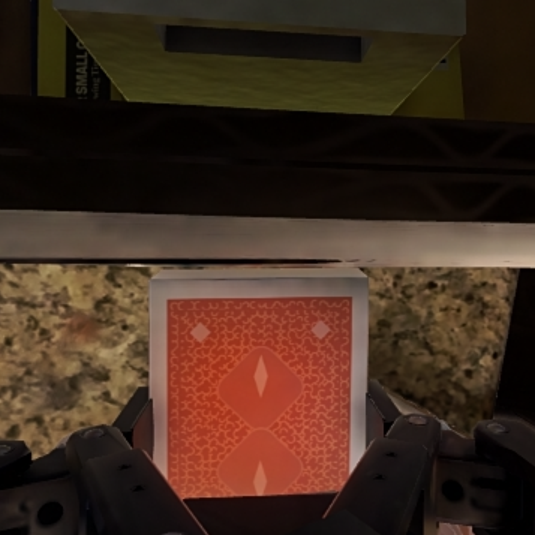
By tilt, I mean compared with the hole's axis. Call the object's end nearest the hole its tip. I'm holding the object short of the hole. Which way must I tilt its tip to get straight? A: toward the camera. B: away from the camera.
B
